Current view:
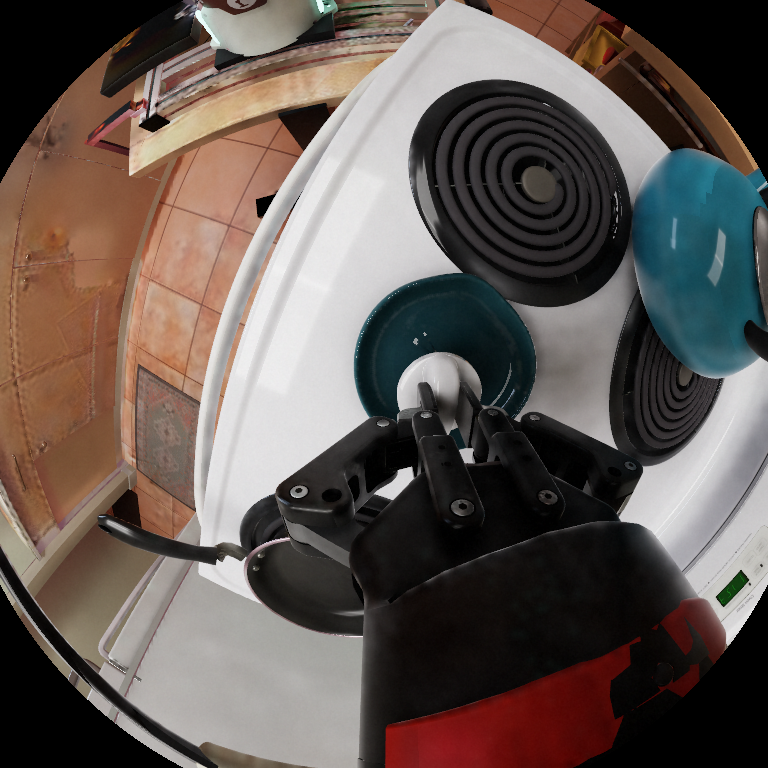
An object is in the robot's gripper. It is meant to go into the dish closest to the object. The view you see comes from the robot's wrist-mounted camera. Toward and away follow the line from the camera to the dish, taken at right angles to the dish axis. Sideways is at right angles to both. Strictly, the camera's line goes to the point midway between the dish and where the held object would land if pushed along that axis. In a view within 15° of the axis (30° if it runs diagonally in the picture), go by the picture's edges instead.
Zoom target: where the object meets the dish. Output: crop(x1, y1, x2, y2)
crop(220, 170, 560, 510)
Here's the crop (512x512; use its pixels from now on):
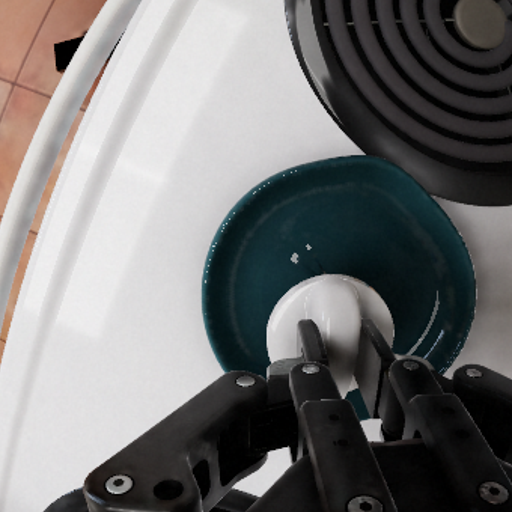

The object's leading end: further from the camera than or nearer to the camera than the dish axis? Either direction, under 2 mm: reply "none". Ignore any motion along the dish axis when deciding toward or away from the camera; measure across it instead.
none

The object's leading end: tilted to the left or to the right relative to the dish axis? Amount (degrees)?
0 degrees

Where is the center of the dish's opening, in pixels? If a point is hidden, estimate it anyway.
(347, 304)

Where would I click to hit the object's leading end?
(329, 334)

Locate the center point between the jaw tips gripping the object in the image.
(332, 343)

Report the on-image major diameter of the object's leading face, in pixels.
125 px

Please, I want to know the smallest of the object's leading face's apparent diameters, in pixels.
112 px

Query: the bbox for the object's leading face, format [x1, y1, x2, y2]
[266, 274, 389, 389]

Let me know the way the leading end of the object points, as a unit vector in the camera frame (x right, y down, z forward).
[-0.01, -0.39, 0.92]

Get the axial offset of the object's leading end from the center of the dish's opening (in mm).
21.2 mm

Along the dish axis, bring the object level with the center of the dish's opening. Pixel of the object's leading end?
(322, 317)
